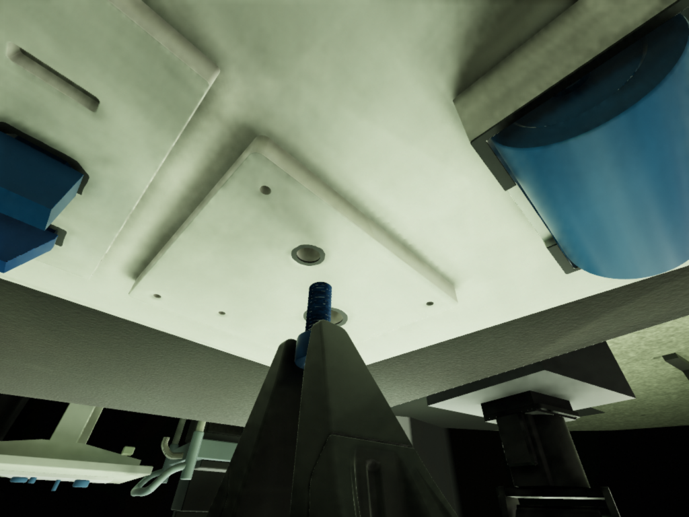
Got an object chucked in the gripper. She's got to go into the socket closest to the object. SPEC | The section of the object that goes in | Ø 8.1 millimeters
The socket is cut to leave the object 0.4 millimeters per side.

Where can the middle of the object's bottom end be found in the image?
(320, 287)
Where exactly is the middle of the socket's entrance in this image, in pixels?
(308, 255)
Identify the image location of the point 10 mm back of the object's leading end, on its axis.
(319, 311)
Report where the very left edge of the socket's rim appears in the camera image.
(296, 254)
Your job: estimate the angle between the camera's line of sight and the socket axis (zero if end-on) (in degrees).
51
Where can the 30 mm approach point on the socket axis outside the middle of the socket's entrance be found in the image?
(298, 328)
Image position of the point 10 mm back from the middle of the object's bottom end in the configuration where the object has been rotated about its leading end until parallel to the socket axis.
(318, 312)
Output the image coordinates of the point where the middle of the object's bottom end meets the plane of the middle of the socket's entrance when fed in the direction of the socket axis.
(323, 259)
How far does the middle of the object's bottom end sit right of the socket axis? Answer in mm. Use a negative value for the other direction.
5.8
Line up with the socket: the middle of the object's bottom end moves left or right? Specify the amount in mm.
5.8 mm left
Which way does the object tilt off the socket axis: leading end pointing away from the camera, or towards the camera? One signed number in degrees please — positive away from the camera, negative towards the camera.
3
